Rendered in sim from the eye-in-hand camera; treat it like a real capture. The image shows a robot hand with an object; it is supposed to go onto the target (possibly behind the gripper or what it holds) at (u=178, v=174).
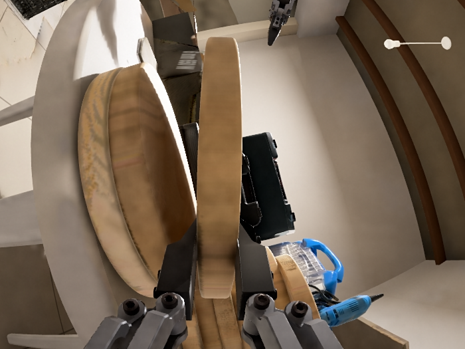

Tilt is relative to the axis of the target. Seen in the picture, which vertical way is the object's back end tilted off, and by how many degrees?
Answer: Down, 15°
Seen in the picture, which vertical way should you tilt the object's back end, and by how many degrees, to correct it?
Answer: Up, 15°
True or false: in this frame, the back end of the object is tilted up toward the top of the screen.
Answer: False
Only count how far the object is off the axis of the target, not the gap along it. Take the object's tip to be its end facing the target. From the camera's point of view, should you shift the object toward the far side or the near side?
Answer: The far side
